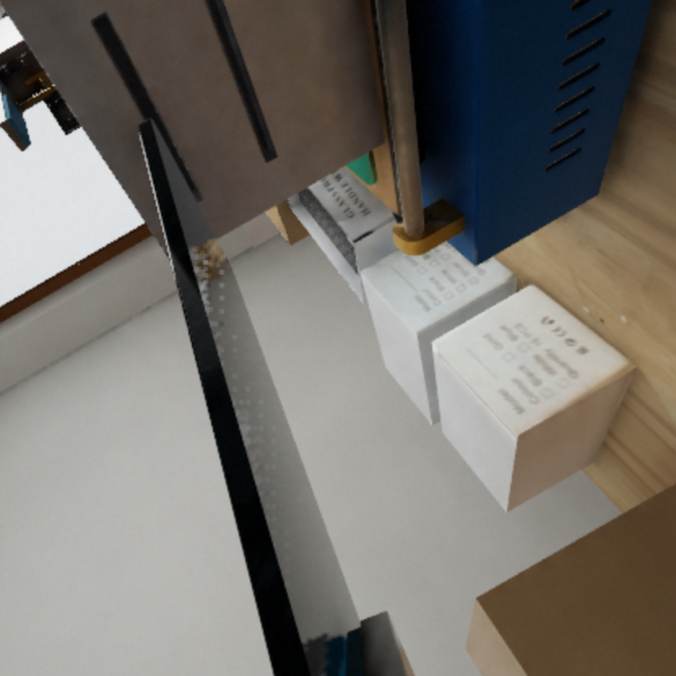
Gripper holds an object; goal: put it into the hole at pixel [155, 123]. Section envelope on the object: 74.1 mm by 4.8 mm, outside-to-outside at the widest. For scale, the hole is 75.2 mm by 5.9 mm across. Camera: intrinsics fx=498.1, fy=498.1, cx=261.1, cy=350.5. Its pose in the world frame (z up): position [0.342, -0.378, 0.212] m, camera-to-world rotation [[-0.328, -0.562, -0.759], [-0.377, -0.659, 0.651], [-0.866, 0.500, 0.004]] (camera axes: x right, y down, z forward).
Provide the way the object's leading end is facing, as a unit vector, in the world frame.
[0.04, 0.99, -0.14]
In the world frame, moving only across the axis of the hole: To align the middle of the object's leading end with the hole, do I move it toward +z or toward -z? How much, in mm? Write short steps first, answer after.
Move to the right ≈ -3.7 mm, along [-0.35, 0.00, -0.94]
Move toward the bottom of the picture ≈ -20.2 mm, along [-0.94, 0.00, 0.35]
z: -3.7 × -0.94 + -20.2 × 0.35 = -3.6 mm
So: 3.6 mm -z
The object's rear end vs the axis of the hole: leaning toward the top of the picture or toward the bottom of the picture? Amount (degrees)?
5° down
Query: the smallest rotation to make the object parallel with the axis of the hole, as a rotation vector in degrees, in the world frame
[8, 0, 3]
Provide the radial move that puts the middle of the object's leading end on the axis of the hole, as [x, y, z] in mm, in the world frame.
[20.2, 0.0, -3.6]
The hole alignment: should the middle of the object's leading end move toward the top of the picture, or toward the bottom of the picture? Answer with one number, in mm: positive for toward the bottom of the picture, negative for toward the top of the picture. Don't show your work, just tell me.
-20.2
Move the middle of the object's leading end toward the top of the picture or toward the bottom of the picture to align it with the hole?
Up
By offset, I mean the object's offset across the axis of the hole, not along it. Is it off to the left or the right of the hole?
right
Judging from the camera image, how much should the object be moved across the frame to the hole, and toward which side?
3.7 mm toward the left
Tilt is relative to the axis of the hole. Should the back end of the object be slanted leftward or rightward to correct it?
It should be slanted rightward.
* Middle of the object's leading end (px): (190, 204)
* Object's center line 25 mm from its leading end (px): (204, 245)
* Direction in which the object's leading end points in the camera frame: [-0.27, -0.75, 0.61]
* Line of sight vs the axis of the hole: 23°
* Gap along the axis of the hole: 26.6 mm
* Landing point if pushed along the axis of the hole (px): (172, 173)
